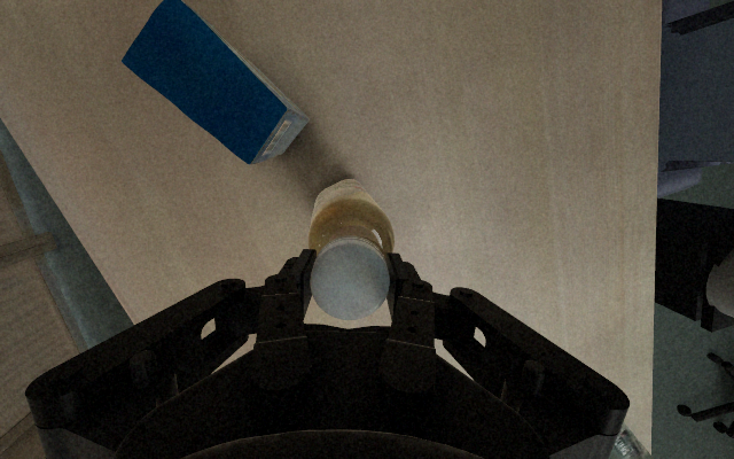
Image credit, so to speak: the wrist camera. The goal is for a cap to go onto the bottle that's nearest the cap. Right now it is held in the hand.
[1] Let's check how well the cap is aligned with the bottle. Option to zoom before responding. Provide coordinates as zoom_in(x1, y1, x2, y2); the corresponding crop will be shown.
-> zoom_in(270, 180, 420, 330)
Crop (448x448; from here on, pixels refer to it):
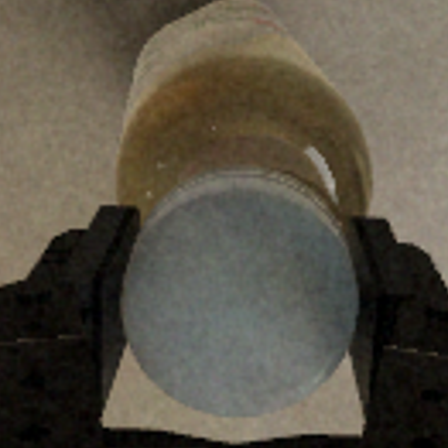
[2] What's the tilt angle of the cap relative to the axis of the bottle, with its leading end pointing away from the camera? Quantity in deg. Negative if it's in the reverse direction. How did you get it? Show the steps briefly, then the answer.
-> If it were straight, the cap would be seen about 25° from end-on
It's seen about 18° from end-on
Its back end leans 25 - 18 = 7° nearer to the camera, so its leading end points further from the camera
So: +7
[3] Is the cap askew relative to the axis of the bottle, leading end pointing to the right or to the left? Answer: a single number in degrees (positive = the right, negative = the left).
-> +3
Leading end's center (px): x=241, y=272
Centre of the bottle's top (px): x=259, y=254
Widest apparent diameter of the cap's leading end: 219 px
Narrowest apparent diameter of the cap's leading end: 209 px
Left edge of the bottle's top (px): x=168, y=270
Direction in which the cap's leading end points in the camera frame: [-0.05, -0.16, 0.99]
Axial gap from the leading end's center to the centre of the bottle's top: 4.9 mm
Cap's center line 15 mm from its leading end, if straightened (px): x=246, y=308
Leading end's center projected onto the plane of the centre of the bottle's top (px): x=239, y=261
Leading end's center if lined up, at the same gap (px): x=261, y=264
